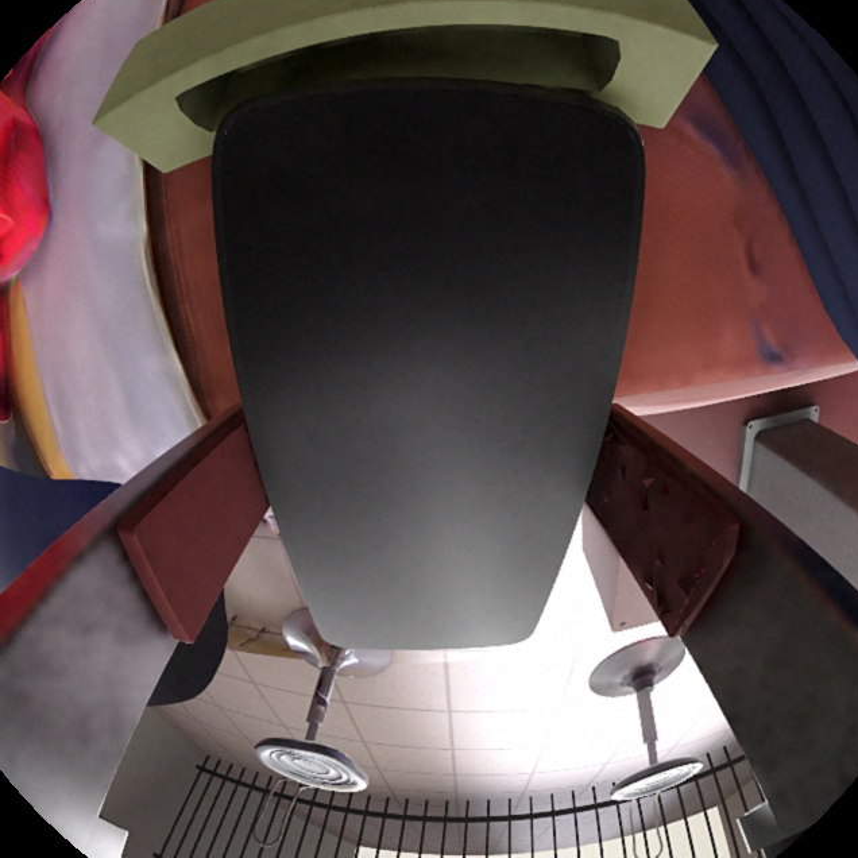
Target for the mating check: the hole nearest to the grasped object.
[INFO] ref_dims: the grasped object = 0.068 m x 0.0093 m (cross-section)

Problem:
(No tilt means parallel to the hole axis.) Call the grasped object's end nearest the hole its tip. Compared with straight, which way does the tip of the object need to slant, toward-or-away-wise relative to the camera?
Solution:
Away from the camera

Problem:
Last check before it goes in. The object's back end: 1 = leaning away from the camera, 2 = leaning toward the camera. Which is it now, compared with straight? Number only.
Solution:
1

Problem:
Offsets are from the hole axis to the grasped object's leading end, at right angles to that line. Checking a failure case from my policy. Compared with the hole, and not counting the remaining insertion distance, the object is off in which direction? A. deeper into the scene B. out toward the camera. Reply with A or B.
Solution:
A

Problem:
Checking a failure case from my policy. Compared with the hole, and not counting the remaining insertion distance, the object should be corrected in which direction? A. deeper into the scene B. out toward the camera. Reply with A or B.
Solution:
B

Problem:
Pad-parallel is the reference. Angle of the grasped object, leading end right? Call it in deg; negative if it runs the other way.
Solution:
0

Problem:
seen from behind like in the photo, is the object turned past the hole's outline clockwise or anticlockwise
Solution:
clockwise

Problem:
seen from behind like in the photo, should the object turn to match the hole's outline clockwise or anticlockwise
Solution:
anticlockwise

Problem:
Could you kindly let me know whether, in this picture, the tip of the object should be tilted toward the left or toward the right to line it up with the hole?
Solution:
The tip should be tilted toward the right.

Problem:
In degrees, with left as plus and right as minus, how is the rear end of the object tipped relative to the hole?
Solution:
-2°

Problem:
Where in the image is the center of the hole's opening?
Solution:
(380, 61)

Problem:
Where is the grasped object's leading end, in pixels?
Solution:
(431, 81)

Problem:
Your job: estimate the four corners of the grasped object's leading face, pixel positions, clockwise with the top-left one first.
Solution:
(230, 98), (628, 104), (608, 113), (248, 108)

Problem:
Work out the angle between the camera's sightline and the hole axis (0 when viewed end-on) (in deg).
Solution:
38

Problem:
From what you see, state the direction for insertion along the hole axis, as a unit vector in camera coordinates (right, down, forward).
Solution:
[0.00, -1.00, -0.06]

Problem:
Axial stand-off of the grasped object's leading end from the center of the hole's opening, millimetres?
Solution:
4 mm

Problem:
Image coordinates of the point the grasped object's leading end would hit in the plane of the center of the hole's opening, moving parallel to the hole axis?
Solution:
(431, 67)

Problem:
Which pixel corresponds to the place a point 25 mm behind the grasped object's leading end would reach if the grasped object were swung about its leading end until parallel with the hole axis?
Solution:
(431, 213)
